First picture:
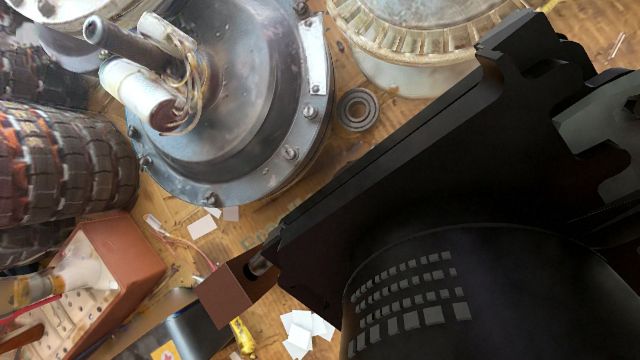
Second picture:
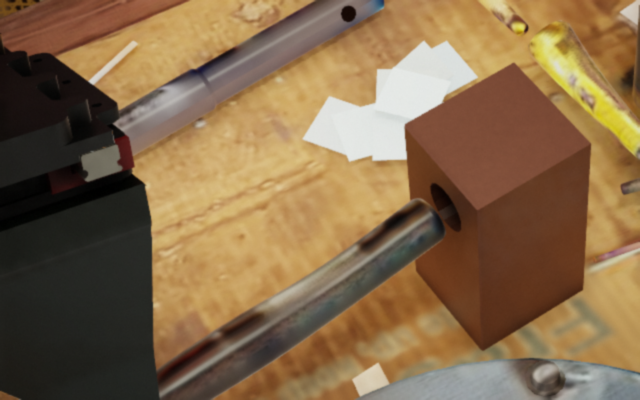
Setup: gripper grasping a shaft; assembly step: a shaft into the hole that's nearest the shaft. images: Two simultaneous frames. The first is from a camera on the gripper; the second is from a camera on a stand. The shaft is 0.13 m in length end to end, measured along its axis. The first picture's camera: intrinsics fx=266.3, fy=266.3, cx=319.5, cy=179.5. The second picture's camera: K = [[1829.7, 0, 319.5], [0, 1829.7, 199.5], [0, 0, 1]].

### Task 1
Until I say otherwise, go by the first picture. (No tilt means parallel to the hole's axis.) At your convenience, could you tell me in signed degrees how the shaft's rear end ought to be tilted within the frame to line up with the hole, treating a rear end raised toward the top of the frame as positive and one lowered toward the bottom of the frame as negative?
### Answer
-3.9°
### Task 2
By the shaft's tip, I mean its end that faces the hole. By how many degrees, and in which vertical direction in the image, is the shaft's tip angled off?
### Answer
3.9° down
